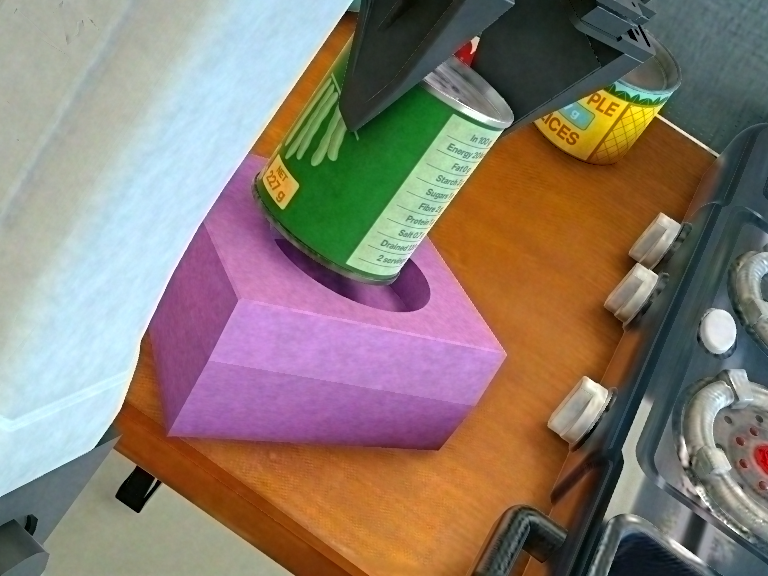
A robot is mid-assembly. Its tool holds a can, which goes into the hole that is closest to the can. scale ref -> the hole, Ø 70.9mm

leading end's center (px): (324,229)
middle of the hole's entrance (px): (351,257)
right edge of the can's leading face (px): (396,278)
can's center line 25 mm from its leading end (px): (359,179)
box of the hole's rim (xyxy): [270, 206, 430, 312]
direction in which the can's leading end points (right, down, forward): [-0.56, 0.75, 0.36]
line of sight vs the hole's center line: 66.0 degrees
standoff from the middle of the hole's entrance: 5.8 mm
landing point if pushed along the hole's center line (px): (318,240)
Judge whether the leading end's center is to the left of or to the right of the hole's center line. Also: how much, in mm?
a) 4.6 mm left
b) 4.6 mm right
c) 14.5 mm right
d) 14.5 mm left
d
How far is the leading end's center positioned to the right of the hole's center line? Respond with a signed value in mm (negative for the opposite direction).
-14.5
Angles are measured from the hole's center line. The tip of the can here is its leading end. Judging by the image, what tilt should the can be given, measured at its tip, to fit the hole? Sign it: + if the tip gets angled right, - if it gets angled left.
7.0°
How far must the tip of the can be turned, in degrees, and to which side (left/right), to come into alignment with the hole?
7.0 degrees, right
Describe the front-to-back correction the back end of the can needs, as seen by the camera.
Leaning toward the camera
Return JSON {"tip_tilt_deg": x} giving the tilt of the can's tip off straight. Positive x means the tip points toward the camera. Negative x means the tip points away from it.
{"tip_tilt_deg": 3.1}
